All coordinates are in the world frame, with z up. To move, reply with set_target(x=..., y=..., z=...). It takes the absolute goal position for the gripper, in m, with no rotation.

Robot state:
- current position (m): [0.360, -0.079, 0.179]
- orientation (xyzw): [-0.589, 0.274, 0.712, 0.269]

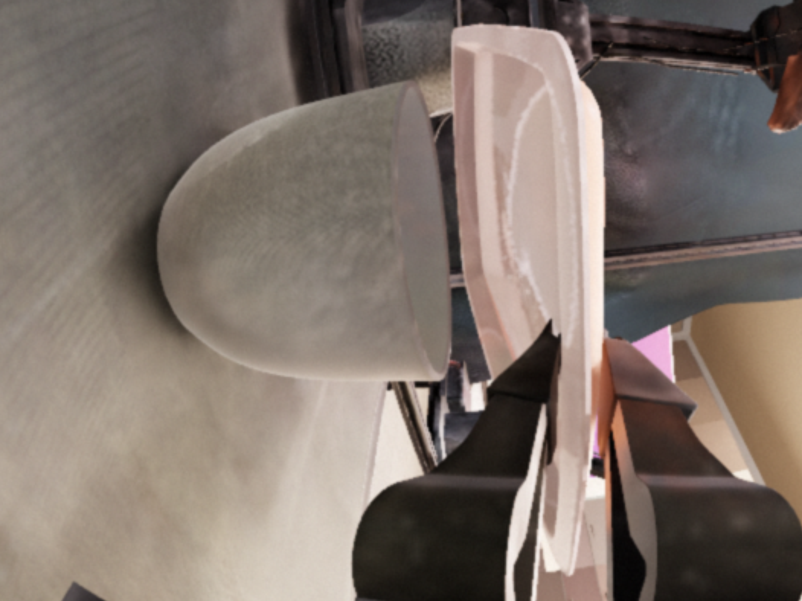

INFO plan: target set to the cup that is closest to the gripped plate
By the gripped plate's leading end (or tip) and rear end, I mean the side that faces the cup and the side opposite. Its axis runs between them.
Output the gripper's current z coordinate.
0.179

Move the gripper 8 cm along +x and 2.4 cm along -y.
set_target(x=0.440, y=-0.103, z=0.179)
